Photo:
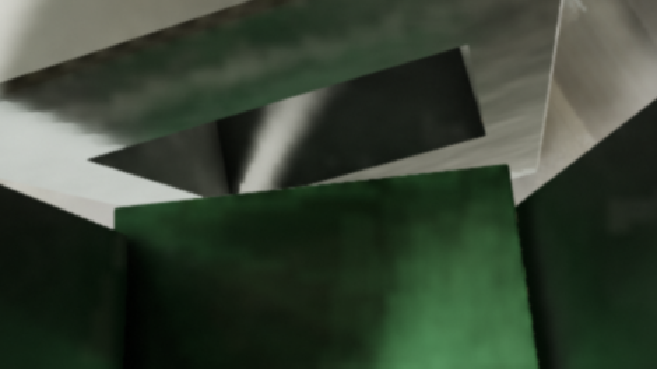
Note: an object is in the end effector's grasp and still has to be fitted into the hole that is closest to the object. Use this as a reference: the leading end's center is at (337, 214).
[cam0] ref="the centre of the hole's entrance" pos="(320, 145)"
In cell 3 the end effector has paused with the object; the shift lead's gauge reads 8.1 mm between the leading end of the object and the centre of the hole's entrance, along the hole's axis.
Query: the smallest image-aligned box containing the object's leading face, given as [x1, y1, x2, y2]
[112, 162, 509, 246]
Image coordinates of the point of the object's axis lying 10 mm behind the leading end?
(344, 303)
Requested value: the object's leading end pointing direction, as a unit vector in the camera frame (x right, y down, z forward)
[-0.08, -0.96, 0.28]
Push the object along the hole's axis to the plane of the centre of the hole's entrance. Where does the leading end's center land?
(322, 148)
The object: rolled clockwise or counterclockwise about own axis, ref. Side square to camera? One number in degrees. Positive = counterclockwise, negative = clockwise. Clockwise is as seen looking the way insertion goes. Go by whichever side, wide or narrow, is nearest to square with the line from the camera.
9
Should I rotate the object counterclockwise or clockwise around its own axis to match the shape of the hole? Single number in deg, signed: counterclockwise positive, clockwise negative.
4
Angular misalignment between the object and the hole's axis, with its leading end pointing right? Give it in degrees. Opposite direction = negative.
8
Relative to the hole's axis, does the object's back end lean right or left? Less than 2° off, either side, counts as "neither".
left
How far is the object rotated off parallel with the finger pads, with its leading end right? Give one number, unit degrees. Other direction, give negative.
-1
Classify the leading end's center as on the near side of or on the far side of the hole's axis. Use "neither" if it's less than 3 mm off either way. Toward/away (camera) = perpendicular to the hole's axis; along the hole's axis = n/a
neither
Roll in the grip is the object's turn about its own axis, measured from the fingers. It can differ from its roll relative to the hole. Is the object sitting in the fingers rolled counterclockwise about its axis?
yes
